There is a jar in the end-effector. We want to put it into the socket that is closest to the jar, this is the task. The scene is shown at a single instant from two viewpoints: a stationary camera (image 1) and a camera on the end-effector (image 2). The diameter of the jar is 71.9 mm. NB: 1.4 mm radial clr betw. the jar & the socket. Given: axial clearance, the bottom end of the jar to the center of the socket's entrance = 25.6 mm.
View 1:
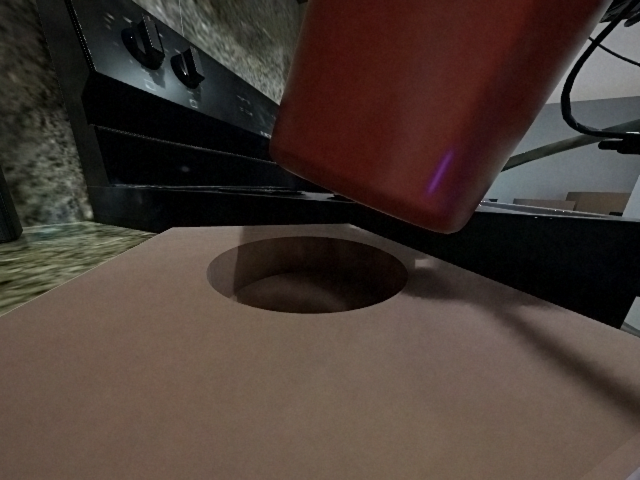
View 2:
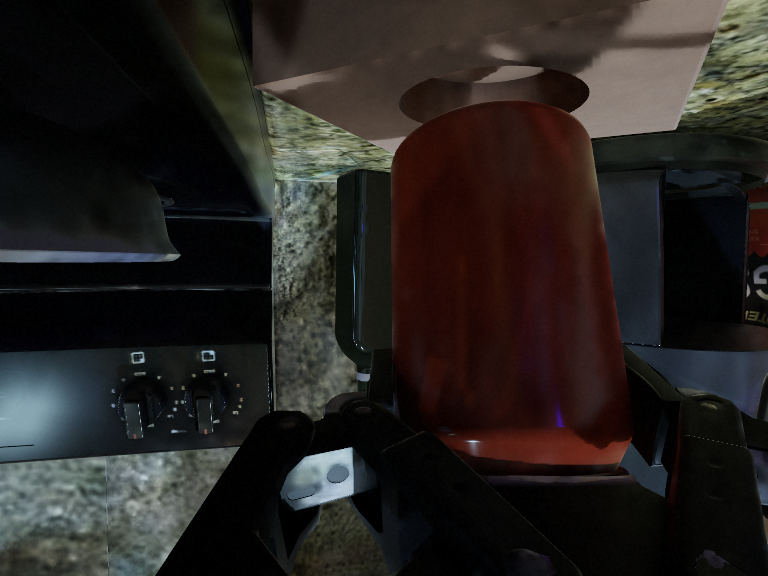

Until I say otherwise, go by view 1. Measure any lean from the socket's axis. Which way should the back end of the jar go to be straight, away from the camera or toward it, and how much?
Away from the camera, 3.2 degrees.
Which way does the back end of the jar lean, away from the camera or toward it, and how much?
Toward the camera, 3.2 degrees.
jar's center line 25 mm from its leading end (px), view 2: [490, 219]
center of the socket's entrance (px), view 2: [489, 104]
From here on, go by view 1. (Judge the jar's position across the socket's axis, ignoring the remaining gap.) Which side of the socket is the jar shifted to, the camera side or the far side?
The far side, 3.1 mm.
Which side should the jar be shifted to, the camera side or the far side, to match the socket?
The camera side, 3.1 mm.
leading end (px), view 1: [357, 196]
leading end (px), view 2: [485, 158]
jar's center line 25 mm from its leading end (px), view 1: [387, 128]
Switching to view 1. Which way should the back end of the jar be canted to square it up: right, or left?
It should be canted left.
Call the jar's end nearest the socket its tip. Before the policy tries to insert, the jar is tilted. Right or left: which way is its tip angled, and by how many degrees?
Left, 19.5 degrees
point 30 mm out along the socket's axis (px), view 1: [312, 182]
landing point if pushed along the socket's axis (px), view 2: [488, 88]
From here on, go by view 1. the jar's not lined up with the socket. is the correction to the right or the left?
to the left
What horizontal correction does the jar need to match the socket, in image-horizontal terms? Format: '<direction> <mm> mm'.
left 17.5 mm
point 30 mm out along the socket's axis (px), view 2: [487, 178]
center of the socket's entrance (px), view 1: [310, 257]
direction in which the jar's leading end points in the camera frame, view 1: [-0.36, 0.88, 0.31]
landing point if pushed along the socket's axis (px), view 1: [352, 257]
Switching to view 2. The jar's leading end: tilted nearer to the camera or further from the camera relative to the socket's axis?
further
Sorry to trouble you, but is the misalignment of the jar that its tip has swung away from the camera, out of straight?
Yes
